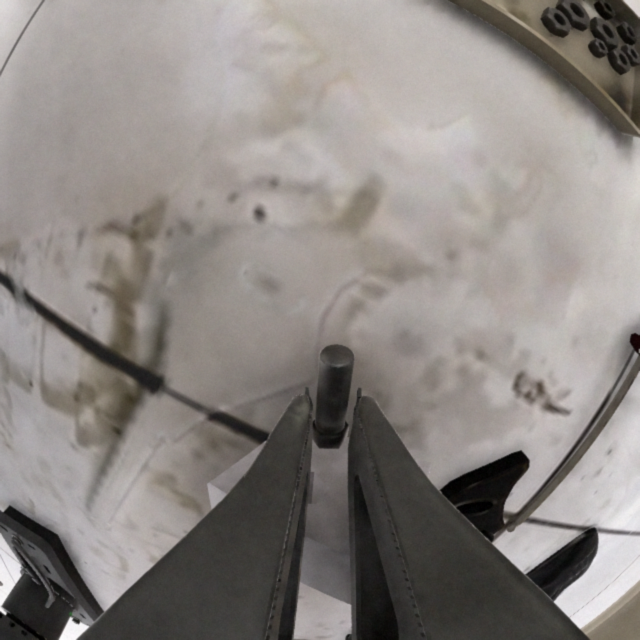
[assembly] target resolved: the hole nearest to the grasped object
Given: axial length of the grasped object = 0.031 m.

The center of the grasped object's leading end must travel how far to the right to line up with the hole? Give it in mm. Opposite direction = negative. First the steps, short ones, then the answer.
Leading end at (328, 436), hole at (300, 486)
Gap along the axis ≈ 16.8 mm
Pushed straight in, it lands at (323, 478)
Its miss has a component of 22.1 px to the right
Scale that way ≈ 3.2 px/mm
Offset = 22.1 / 3.2 = 6.9 mm
Final answer: -6.9
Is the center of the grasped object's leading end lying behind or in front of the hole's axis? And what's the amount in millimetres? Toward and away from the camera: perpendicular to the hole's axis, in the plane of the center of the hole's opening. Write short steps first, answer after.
Leading end at (328, 436), hole at (300, 486)
Gap along the axis ≈ 16.8 mm
Pushed straight in, it lands at (323, 478)
Its miss has a component of 9.7 px away from the viewer
Scale that way ≈ 2.1 px/mm
Offset = 9.7 / 2.1 = 4.6 mm
Final answer: 4.6 mm behind
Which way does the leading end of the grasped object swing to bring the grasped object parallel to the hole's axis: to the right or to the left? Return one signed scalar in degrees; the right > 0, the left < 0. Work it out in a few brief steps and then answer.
Leading end at (328, 436)
30 mm back along its center line: (336, 358)
If it were straight, that would be at (338, 340)
The difference has a component of 1.2 px to the left
At about 4.09 px/mm, that's 1.2 / 4.09 = 0.3 mm
Its tail end leans asin(0.3 / 30) = 1° that way, so its leading end points to the right
Final answer: -1
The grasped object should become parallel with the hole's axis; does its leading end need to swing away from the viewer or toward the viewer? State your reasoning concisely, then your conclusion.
If it were straight, the grasped object would be seen about 55° from end-on
It's seen about 37° from end-on
Its tail end leans 55 - 37 = 18° toward the viewer, so its leading end points away from the viewer
Final answer: Toward
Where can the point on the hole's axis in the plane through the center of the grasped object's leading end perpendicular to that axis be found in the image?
(303, 444)
